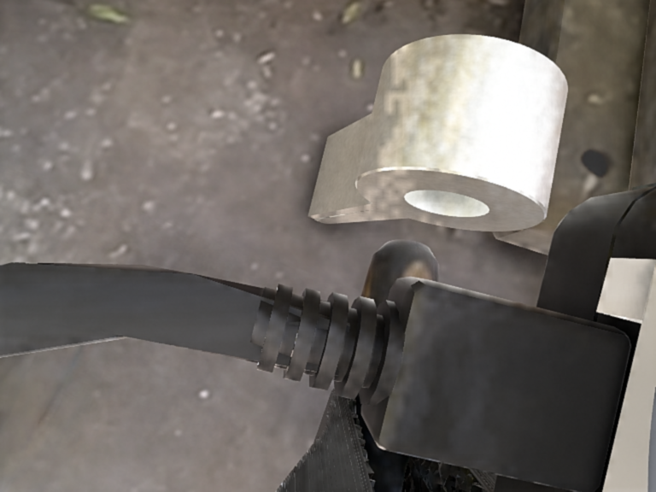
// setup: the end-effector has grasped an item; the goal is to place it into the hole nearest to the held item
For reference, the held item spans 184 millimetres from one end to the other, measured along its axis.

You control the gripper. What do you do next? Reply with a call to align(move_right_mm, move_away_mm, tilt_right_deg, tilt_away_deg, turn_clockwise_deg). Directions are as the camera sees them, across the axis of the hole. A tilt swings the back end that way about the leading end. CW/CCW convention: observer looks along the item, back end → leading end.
align(8.9, -3.9, -3, 14, 0)
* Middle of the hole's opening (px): (445, 204)
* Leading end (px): (407, 246)
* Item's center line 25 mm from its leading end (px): (395, 320)
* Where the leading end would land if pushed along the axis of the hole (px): (417, 202)
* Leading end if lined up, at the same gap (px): (436, 249)
